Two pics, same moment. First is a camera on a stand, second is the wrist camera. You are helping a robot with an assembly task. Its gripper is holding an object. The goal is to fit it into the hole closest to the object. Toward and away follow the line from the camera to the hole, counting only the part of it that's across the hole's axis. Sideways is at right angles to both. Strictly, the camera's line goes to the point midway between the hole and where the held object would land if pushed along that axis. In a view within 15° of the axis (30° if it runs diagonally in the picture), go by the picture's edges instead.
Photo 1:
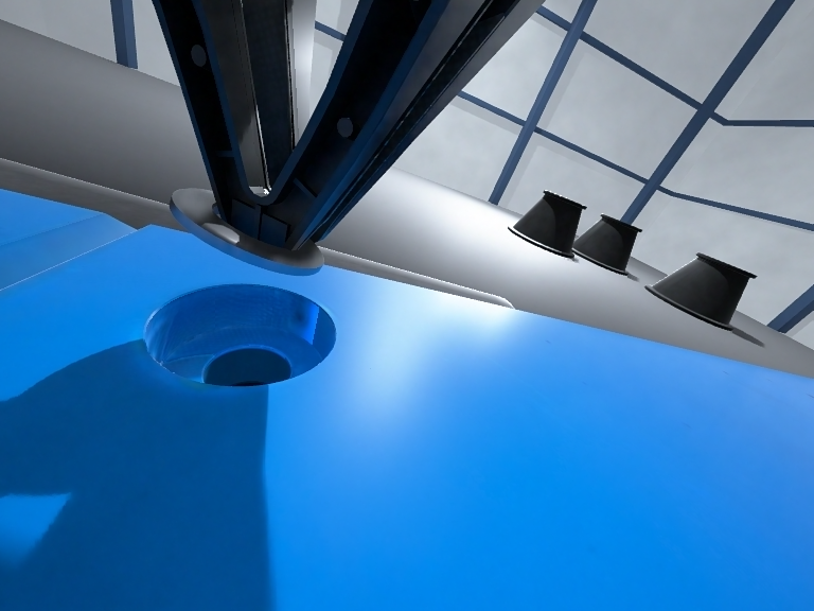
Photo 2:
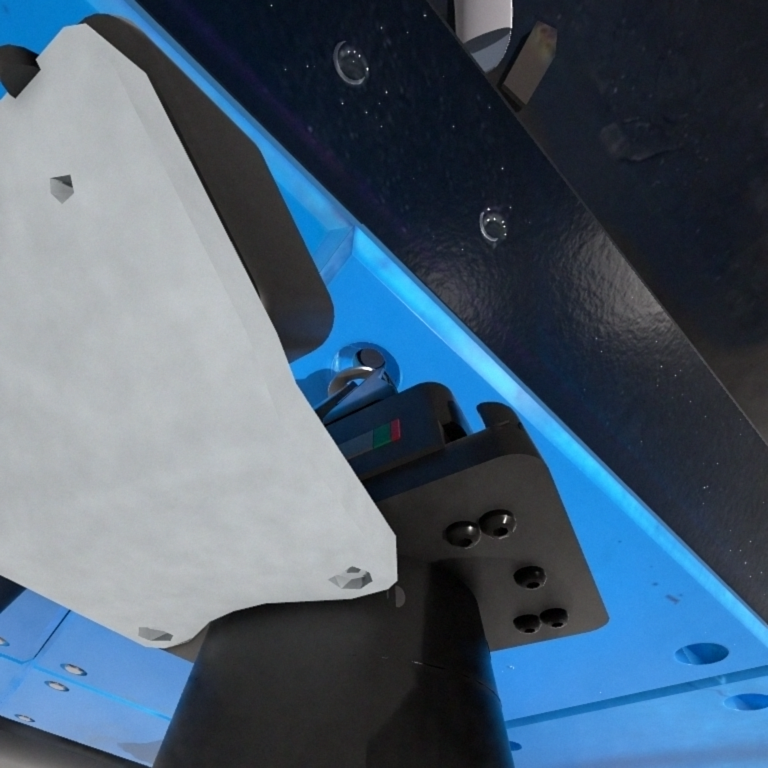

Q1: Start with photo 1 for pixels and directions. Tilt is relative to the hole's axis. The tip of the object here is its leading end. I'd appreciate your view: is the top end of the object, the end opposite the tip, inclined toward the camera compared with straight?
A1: No
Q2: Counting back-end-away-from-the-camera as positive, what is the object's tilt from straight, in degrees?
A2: 2 degrees
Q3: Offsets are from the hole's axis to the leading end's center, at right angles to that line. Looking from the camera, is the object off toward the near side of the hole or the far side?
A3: Far side
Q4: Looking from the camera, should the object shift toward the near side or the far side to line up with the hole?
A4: Near side
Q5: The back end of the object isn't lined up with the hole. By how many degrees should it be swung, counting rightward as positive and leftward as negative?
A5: -17°
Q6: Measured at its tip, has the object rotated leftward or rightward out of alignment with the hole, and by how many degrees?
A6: Leftward, 17°
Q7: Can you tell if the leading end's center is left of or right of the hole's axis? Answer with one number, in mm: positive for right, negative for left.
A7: -0.9
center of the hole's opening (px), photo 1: [253, 324]
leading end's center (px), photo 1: [255, 237]
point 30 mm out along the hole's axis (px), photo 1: [262, 202]
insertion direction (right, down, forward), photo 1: [-0.30, 0.84, 0.46]
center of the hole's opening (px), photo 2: [364, 375]
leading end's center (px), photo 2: [358, 390]
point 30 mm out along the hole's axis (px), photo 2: [355, 402]
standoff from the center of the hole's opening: 21.8 mm
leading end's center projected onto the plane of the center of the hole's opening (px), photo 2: [364, 371]
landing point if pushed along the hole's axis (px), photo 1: [249, 319]
